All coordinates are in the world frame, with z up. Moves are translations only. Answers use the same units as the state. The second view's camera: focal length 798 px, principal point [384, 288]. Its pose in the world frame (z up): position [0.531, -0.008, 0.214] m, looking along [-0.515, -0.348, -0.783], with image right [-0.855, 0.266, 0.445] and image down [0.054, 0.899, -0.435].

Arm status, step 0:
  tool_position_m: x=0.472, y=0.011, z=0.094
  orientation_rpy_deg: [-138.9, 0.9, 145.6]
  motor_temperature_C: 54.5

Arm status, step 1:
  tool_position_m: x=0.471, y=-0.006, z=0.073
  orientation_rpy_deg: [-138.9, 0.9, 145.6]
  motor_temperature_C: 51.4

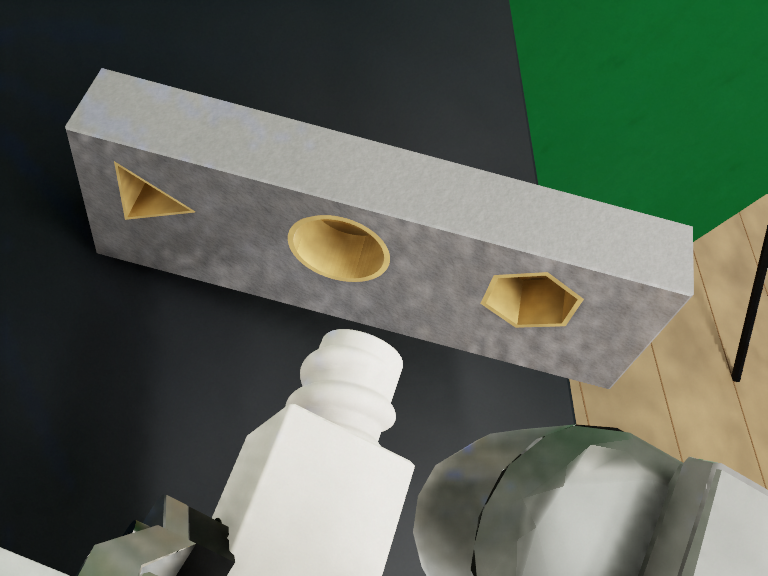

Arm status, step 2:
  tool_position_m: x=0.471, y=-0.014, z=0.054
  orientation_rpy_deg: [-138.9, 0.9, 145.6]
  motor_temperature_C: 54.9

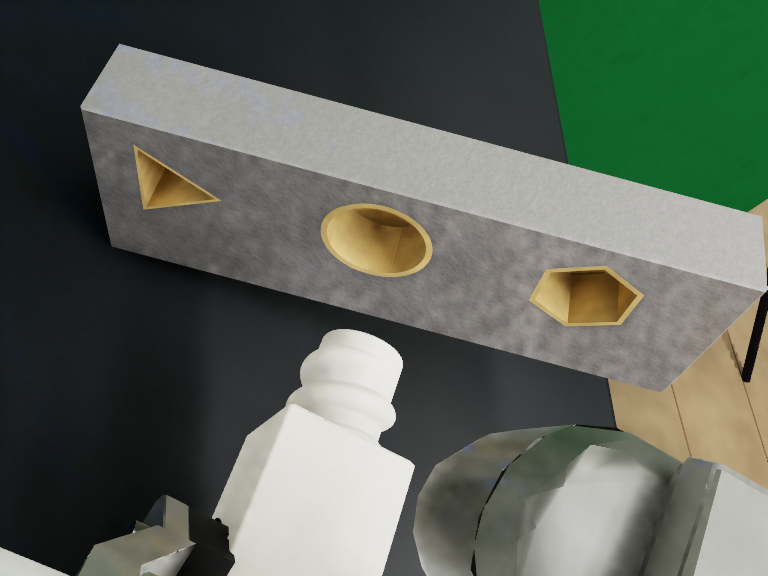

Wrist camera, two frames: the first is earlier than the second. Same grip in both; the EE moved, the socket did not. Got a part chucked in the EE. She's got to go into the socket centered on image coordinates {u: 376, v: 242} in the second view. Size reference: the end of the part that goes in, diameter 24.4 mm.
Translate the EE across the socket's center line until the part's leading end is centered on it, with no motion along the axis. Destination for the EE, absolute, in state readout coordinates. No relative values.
x=0.474, y=-0.016, z=0.053
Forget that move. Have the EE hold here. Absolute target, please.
x=0.471, y=-0.014, z=0.054
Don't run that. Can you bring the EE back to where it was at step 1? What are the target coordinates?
x=0.471, y=-0.006, z=0.073
